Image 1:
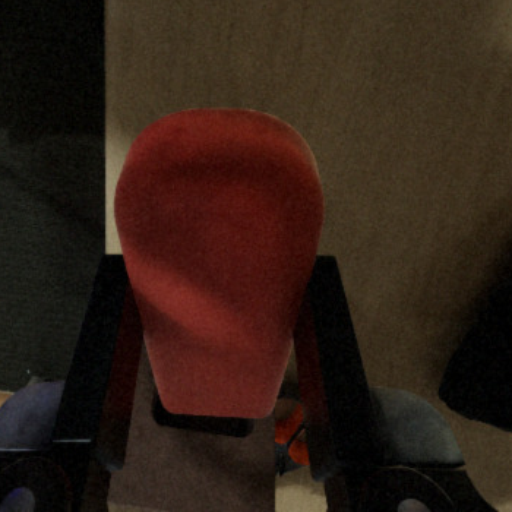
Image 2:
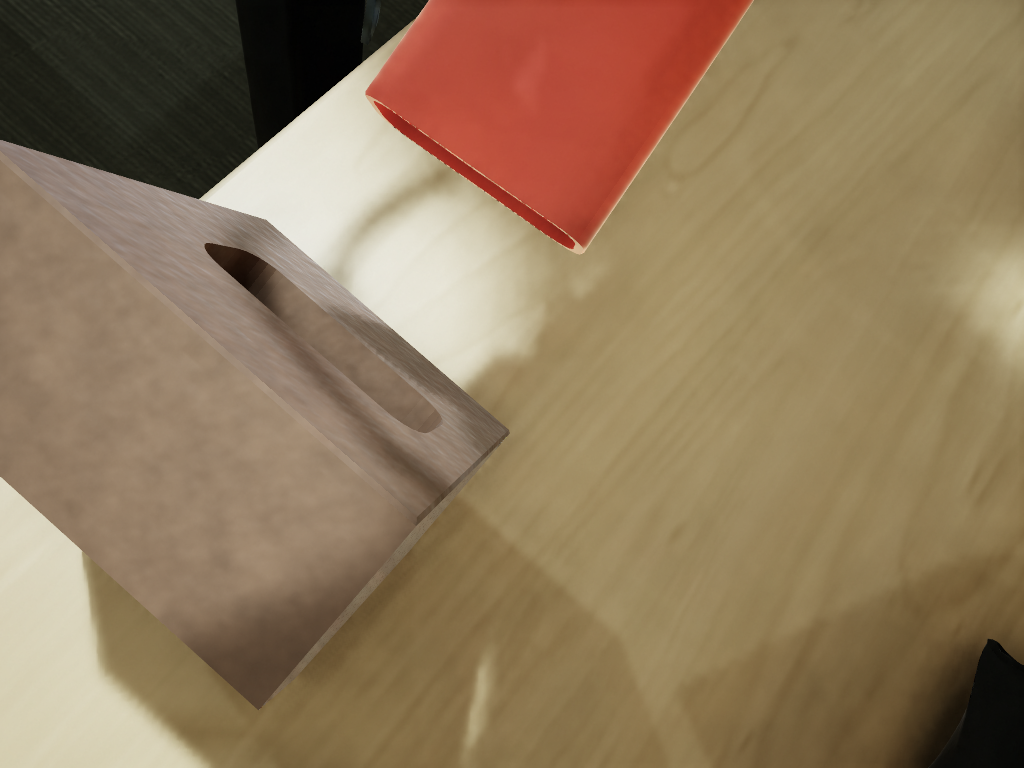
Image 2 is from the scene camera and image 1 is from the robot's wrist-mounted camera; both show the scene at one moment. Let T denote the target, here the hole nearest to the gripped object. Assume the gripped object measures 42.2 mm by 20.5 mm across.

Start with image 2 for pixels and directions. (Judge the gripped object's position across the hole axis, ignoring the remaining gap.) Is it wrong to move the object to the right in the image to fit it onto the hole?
Yes
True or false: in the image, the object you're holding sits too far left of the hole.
False
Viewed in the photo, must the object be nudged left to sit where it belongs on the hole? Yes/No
Yes
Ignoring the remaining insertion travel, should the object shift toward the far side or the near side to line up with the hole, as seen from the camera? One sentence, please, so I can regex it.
It should shift toward the far side.
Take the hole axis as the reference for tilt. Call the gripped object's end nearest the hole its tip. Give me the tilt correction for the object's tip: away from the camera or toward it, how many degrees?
Away from the camera, 6°
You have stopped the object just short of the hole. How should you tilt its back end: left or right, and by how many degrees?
Right, 4°
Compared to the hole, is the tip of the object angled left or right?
Right.
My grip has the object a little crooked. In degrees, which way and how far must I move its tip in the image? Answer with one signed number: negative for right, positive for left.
4°
